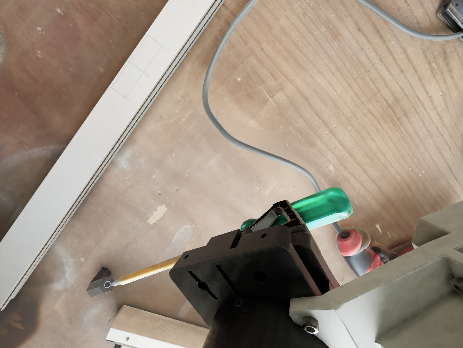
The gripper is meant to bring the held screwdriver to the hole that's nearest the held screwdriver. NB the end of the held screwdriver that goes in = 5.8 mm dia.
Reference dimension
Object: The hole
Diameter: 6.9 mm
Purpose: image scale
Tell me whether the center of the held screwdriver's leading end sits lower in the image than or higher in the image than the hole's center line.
lower
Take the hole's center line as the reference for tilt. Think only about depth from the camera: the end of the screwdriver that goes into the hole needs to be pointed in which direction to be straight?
Away from the camera
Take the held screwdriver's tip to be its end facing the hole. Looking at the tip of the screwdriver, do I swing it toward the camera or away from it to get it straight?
Away
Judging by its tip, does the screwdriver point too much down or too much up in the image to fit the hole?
down
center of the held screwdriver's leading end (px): [109, 285]
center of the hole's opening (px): [107, 284]
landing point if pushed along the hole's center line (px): [108, 285]
